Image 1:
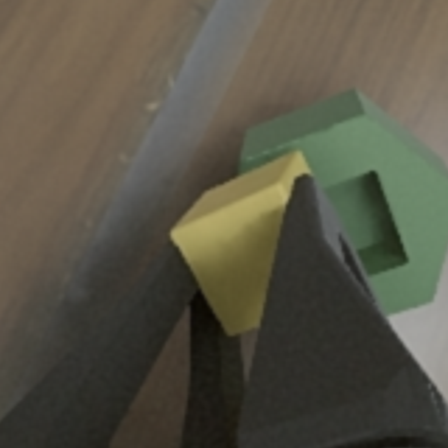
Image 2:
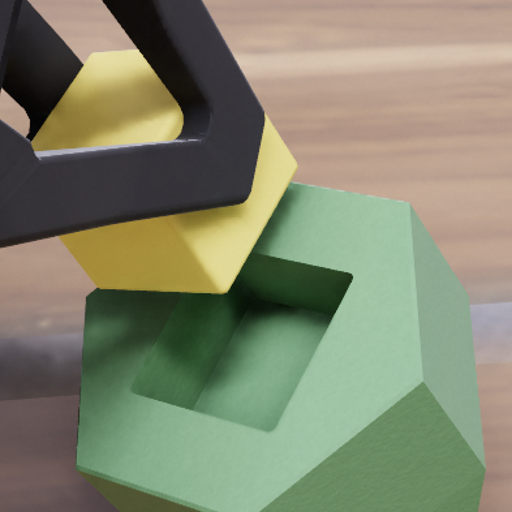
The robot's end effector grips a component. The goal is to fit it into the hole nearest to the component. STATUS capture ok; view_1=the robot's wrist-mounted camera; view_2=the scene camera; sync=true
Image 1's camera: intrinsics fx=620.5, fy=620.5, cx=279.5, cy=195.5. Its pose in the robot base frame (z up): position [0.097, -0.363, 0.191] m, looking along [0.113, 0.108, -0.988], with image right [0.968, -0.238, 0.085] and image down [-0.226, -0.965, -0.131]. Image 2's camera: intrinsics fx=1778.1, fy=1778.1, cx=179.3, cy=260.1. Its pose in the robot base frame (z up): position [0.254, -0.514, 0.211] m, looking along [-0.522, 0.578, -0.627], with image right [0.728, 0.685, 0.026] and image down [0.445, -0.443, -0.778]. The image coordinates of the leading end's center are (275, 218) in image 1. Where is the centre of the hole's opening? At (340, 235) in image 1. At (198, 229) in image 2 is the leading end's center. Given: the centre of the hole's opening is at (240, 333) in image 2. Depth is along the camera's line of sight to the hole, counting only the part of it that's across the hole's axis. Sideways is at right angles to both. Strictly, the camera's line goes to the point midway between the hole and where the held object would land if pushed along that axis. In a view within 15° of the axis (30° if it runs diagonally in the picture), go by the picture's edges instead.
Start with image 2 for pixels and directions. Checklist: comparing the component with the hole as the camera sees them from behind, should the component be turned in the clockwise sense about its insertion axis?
Yes
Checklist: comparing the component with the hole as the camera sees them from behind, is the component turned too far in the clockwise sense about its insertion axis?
No
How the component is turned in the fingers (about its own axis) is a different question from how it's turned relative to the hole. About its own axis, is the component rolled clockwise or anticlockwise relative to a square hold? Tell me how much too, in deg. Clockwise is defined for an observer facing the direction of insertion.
anticlockwise, 1°
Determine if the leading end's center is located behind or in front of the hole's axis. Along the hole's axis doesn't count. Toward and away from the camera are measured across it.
behind
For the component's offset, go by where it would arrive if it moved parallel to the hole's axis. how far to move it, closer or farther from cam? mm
closer, 17.2 mm
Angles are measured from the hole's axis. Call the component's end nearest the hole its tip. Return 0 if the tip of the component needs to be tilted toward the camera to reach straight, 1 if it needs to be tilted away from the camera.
1
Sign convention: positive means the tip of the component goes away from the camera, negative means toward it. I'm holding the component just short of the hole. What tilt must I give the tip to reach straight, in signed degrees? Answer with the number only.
9
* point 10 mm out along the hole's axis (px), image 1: (344, 254)
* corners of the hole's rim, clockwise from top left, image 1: (269, 207), (375, 169), (409, 263), (309, 296)
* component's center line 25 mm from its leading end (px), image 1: (254, 262)
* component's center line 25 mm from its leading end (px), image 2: (117, 114)
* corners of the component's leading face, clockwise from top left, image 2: (172, 168), (302, 166), (228, 296), (97, 291)
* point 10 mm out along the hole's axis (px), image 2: (210, 298)
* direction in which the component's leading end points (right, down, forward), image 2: [0.48, 0.66, 0.58]
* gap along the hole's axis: 0.57 cm
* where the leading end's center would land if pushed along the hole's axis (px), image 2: (215, 249)
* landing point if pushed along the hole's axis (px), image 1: (276, 208)
